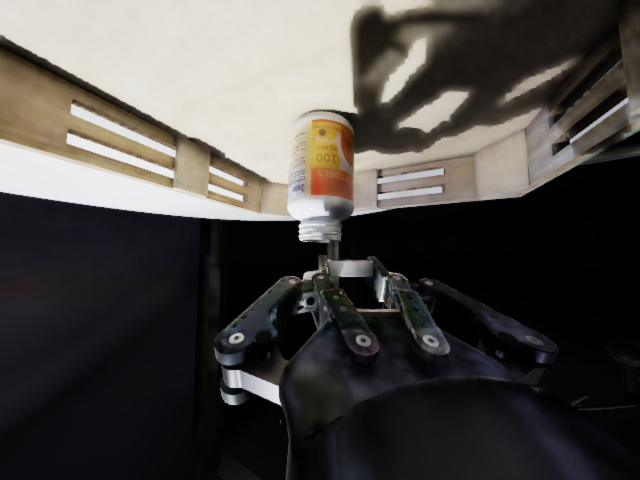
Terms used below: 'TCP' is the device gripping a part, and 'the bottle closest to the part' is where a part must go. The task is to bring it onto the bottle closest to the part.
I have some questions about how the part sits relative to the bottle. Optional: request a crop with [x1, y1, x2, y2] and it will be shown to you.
[260, 180, 430, 350]
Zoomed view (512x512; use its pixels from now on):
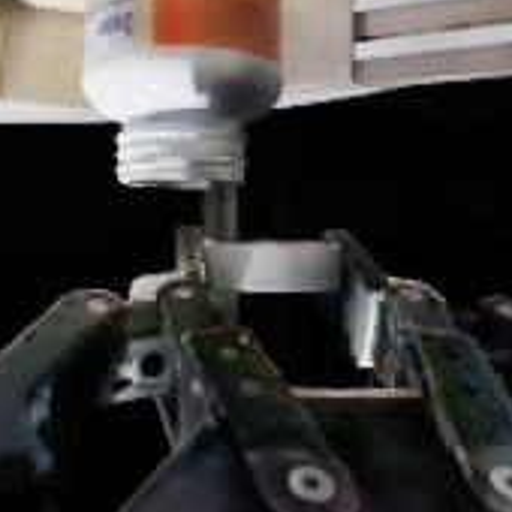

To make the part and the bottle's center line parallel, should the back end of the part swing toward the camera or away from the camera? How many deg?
Toward, 1°

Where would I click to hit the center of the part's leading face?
(266, 242)

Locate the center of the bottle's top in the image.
(181, 183)

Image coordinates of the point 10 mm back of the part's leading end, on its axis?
(266, 278)

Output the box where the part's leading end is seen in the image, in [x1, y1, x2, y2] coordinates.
[195, 239, 340, 245]

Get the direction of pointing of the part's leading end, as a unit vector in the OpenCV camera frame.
[0.02, -1.00, 0.07]

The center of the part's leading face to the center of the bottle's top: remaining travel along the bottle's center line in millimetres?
16.1 mm

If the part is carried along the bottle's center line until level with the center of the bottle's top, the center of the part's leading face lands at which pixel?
(266, 184)

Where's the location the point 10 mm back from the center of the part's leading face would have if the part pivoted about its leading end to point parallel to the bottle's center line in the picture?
(266, 278)

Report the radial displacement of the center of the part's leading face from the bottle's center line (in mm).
24.1 mm
